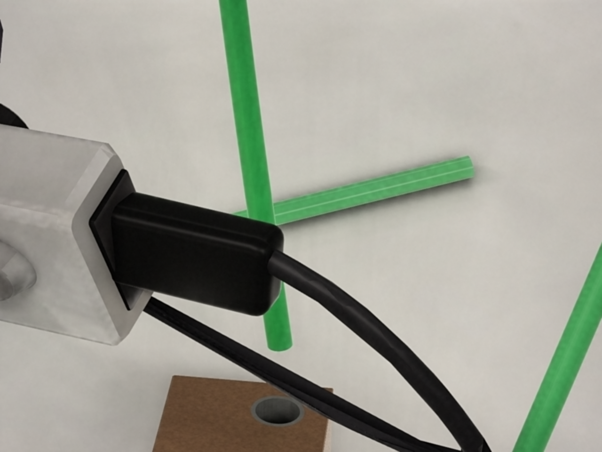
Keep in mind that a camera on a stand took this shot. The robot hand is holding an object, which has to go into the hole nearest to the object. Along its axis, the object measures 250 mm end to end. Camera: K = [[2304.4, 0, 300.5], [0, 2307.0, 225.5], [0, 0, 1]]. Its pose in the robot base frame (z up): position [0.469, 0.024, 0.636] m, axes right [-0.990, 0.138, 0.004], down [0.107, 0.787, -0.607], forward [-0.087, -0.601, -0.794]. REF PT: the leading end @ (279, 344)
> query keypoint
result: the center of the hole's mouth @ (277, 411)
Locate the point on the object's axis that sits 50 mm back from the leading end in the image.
(261, 197)

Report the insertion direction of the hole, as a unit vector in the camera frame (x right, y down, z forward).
[-0.03, 0.86, 0.50]

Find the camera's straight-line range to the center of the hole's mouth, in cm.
69.2 cm

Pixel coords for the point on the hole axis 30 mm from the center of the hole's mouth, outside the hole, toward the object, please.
(280, 326)

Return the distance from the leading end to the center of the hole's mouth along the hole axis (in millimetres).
22.4 mm

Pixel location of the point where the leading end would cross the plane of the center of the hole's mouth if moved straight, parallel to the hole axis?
(278, 406)

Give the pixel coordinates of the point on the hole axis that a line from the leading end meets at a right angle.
(279, 348)

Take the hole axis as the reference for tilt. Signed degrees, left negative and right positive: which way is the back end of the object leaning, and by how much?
-7°

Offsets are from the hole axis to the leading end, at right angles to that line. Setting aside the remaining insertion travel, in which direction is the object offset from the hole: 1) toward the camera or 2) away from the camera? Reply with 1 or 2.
2

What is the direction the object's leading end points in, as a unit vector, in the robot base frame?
[-0.05, 0.39, -0.92]

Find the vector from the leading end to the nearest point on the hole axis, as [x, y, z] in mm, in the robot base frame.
[0.4, 2.1, 0.9]

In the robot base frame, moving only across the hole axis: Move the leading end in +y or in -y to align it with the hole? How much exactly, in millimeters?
+y, 2.1 mm

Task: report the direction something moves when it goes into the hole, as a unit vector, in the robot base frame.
[0.08, 0.37, -0.92]

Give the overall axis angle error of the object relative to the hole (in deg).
7°
